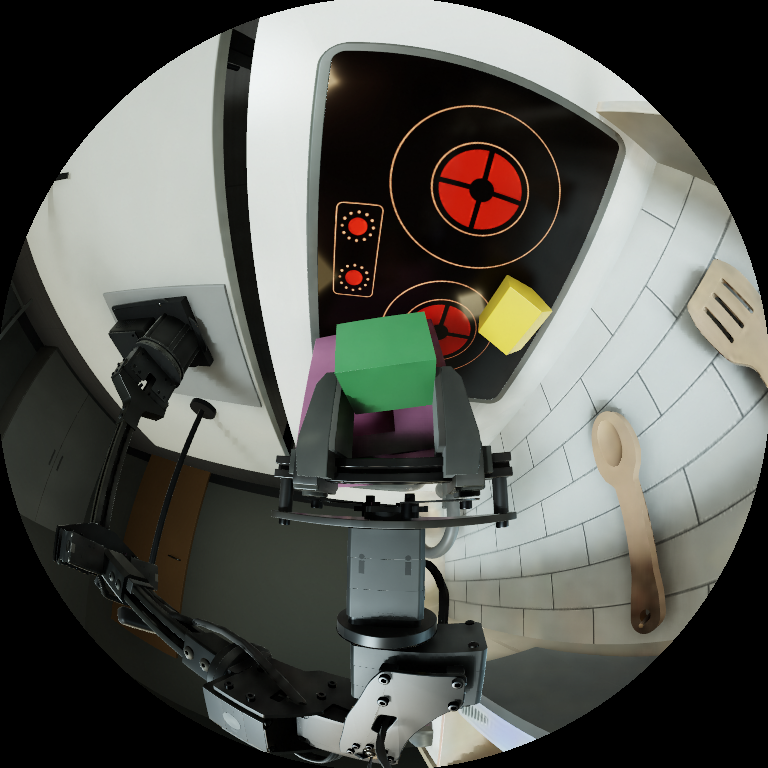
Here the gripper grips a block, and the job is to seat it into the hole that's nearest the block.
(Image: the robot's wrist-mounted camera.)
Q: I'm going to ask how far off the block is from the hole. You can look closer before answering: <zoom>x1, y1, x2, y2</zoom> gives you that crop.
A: <zoom>230, 230, 540, 540</zoom>
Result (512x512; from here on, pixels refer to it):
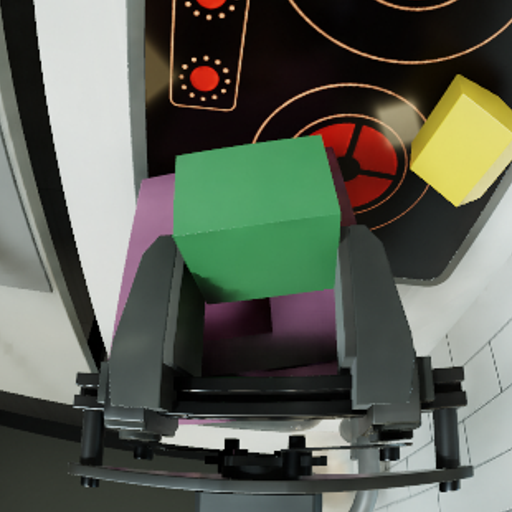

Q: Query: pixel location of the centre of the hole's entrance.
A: (207, 302)

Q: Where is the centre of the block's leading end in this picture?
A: (267, 259)

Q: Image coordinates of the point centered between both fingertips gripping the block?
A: (265, 248)

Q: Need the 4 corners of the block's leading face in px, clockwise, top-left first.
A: (205, 233), (322, 217), (336, 288), (207, 304)

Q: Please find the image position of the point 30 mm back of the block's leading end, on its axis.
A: (255, 198)

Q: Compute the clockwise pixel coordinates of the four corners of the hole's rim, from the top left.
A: (152, 276), (266, 259), (272, 332), (144, 347)

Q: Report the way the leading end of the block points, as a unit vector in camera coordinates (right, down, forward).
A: [0.13, 0.52, 0.84]

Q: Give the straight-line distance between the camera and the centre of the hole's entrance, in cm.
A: 15.0 cm

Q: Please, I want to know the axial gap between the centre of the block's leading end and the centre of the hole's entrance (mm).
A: 16 mm

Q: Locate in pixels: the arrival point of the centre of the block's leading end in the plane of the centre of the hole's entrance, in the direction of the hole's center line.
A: (274, 289)

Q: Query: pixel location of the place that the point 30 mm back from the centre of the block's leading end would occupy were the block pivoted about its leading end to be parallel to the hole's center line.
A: (249, 184)

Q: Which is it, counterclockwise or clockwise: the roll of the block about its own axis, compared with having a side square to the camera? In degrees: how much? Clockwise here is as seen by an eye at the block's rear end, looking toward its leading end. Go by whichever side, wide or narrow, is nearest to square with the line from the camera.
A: Clockwise, 4°

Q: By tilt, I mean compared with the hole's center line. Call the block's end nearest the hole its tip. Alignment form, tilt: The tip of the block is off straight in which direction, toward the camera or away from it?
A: The tip is off straight by 10° away from the camera.

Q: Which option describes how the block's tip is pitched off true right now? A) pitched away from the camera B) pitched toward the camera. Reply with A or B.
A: A

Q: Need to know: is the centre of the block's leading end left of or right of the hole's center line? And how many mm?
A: Right, 23 mm

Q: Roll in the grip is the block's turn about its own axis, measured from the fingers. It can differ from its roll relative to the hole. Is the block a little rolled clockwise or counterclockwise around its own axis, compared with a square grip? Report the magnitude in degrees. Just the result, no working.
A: Counterclockwise, 6°

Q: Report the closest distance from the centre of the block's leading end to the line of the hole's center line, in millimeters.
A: 23 mm
